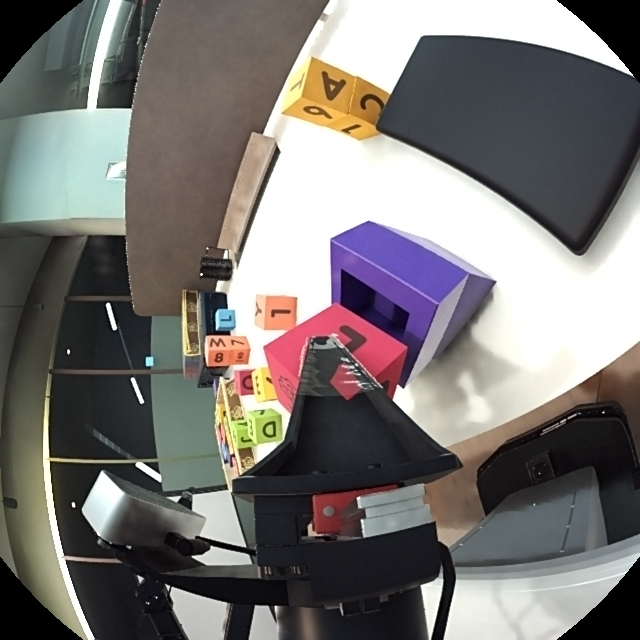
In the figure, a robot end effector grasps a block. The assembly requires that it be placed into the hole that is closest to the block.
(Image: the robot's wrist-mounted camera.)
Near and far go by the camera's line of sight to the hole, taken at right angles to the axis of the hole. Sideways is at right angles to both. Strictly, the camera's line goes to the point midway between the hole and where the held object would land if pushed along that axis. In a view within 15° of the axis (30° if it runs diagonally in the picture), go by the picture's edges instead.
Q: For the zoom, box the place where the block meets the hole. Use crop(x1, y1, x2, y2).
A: crop(260, 210, 510, 460)
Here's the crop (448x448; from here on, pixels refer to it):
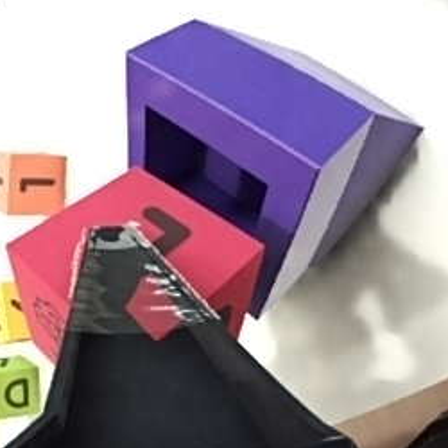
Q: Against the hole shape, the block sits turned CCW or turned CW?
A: CCW
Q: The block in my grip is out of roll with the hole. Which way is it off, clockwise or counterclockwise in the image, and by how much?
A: Counterclockwise, by 5.7°.
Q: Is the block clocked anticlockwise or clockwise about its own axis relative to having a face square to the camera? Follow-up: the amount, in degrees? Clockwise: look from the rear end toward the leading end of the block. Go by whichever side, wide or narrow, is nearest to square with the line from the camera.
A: anticlockwise, 28.3°
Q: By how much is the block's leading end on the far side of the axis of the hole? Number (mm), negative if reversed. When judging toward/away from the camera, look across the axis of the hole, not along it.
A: -0.5
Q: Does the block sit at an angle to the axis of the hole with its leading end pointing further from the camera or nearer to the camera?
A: further
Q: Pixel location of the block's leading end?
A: (189, 259)
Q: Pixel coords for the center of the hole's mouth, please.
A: (195, 196)
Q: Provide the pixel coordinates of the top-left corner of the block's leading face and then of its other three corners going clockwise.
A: (135, 164), (266, 245), (237, 345), (136, 268)
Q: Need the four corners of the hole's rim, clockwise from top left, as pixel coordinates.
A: (145, 104), (268, 185), (239, 280), (143, 203)
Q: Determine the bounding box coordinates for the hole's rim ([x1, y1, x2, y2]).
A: [143, 104, 268, 280]
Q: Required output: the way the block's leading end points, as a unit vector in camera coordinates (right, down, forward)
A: [0.74, -0.46, 0.48]
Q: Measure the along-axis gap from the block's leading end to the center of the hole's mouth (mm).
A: 17.2 mm
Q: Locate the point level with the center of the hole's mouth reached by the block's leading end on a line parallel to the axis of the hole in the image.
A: (223, 230)
